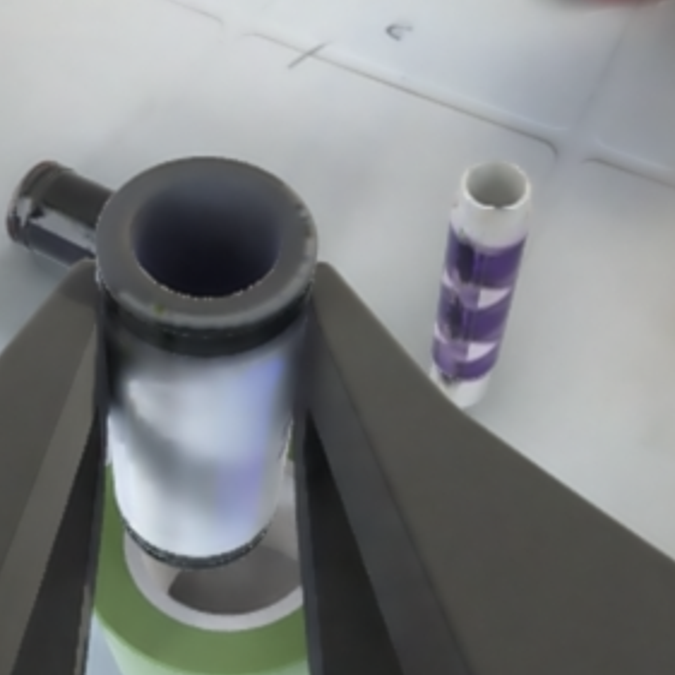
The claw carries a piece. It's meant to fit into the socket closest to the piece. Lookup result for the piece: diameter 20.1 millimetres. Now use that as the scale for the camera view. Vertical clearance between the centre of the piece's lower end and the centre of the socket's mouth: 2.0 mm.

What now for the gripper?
Swing the piece's top 5 deg to the left and 2 deg away from the viewer, pivoting on its bottom. Move the piece 3 mm to the right and 4 mm toward the viewer. Then slide it straight in.
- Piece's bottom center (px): x=197, y=502
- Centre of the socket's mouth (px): x=229, y=535
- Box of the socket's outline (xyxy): [140, 459, 320, 615]
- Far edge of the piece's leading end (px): x=186, y=437
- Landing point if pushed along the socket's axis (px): x=198, y=509
